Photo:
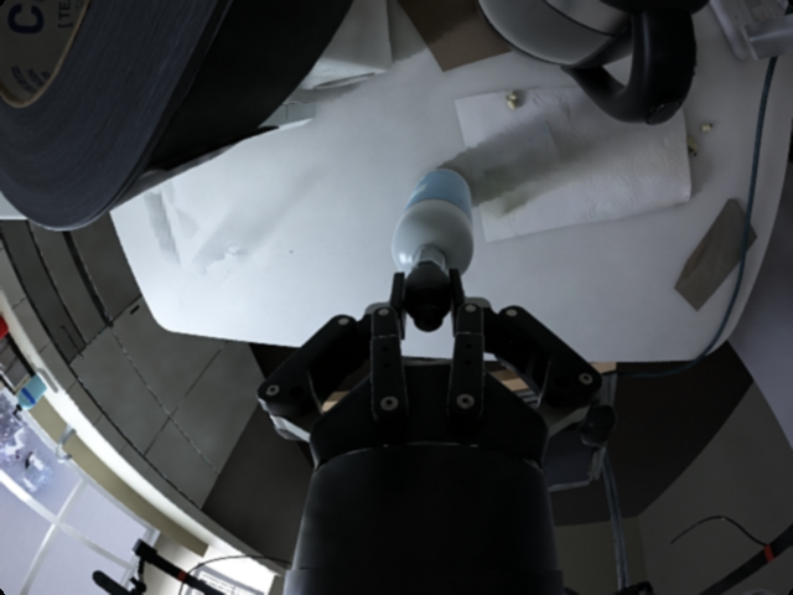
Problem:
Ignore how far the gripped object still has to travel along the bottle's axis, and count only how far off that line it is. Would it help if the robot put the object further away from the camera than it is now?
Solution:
Yes
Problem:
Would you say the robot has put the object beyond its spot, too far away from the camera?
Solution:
No
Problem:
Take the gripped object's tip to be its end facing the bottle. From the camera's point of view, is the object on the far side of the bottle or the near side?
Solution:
The near side
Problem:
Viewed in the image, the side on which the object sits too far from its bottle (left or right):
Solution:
Right
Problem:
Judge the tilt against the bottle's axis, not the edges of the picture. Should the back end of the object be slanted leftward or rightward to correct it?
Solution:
It should be slanted leftward.
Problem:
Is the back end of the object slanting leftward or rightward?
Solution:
It slants rightward.
